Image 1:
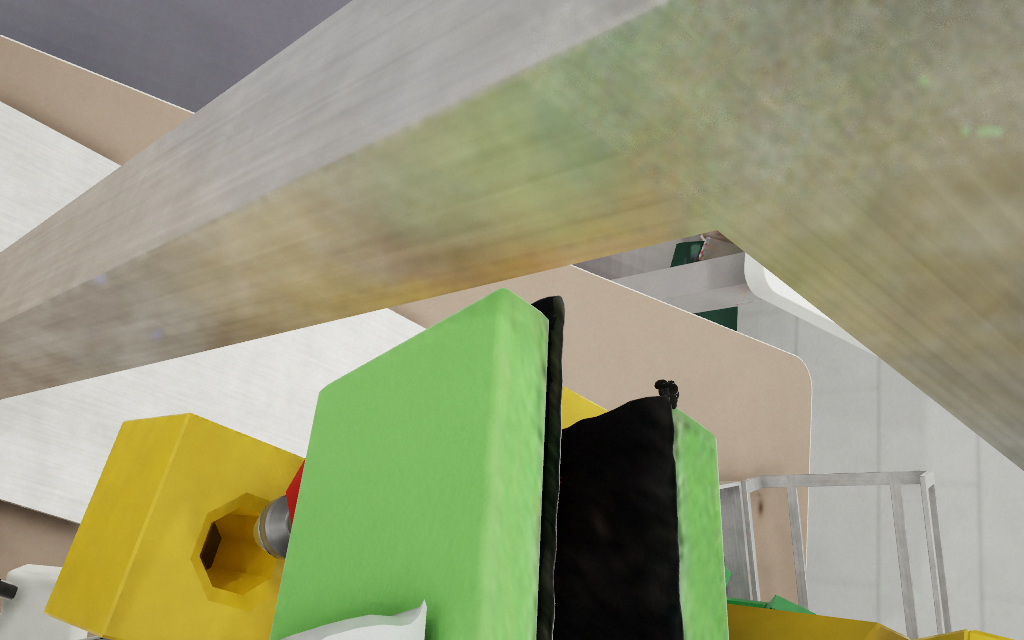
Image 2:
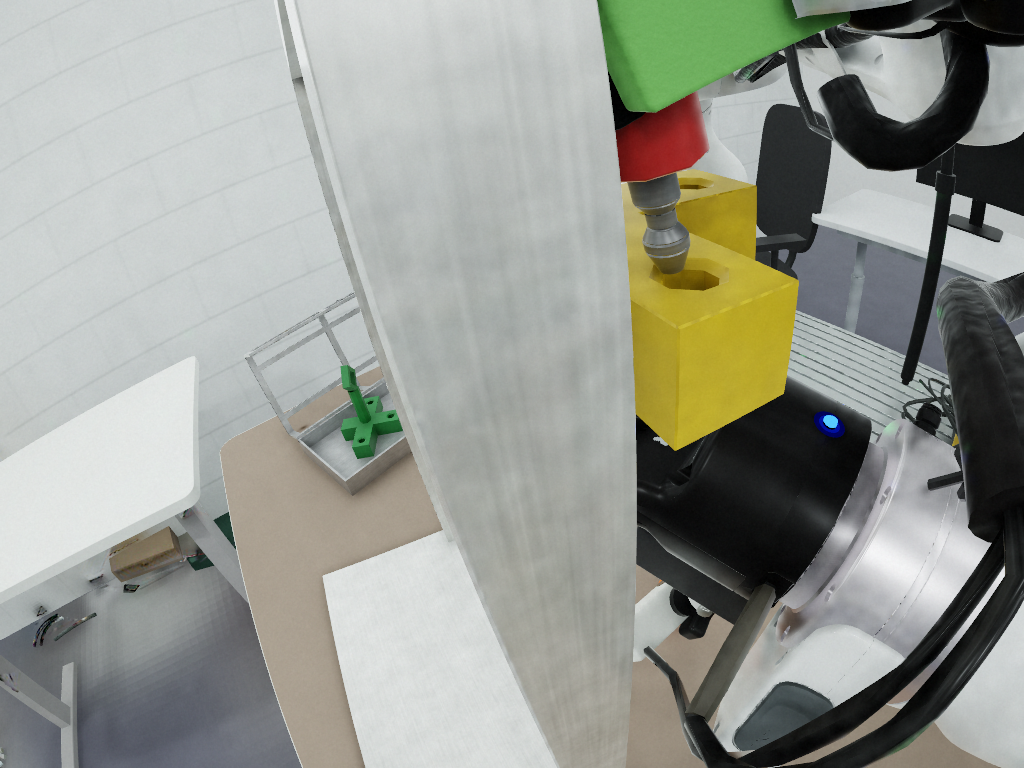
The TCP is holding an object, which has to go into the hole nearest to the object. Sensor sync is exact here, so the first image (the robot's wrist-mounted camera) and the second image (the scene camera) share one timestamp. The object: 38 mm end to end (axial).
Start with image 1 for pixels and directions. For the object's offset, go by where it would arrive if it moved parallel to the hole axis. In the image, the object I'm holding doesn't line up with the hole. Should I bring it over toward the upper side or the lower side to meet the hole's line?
lower

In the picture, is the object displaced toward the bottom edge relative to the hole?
No

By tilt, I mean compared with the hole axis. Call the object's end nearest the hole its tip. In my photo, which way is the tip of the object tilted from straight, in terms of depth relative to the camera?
Toward the camera

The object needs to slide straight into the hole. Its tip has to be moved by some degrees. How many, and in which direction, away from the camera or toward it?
3 degrees, away from the camera.

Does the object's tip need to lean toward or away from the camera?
It needs to lean away from the camera.

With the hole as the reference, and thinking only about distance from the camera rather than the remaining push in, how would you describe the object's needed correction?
Closer to the camera

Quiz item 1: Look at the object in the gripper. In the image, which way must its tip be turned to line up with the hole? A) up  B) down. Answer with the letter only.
A
